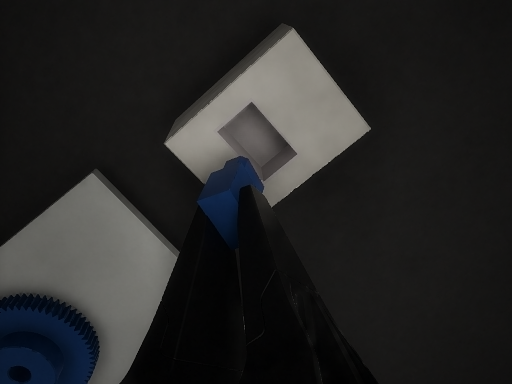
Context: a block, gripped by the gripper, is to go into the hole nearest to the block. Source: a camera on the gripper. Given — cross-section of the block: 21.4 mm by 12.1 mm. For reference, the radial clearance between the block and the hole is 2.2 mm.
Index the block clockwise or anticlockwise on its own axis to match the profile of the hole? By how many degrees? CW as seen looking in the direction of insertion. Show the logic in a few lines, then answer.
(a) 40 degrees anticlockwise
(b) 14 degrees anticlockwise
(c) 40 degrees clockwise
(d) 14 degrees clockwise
Across its leading end, its midline runs from (235, 157) to (257, 194)
Matched to the hole, that would run from (231, 159) to (262, 192)
So it's rolled about 14° clockwise
So: b
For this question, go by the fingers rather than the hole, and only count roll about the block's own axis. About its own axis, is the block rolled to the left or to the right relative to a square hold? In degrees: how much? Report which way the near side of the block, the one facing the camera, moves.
right, 1 degree
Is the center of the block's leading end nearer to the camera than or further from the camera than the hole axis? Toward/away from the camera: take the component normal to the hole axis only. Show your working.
Leading end at (247, 176), hole at (257, 143)
Gap along the axis ≈ 4.1 mm
Pushed straight in, it lands at (246, 172)
Its miss has a component of 27.6 px further from the camera
Scale that way ≈ 2.59 px/mm
Offset = 27.6 / 2.59 = 10.7 mm
So: further
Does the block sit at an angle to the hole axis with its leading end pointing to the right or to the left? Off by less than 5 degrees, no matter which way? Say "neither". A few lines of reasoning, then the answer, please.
Leading end at (247, 176)
20 mm back along its center line: (234, 209)
If it were straight, that would be at (248, 198)
The difference has a component of 15.2 px to the left
At about 3.09 px/mm, that's 15.2 / 3.09 = 4.9 mm
Its rear end leans asin(4.9 / 20) = 14° that way, so its leading end points to the right
So: right
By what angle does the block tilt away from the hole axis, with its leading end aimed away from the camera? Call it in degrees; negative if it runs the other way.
-10
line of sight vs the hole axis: 17 degrees
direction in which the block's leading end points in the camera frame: [0.18, -0.56, 0.81]
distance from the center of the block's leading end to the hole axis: 11.9 mm
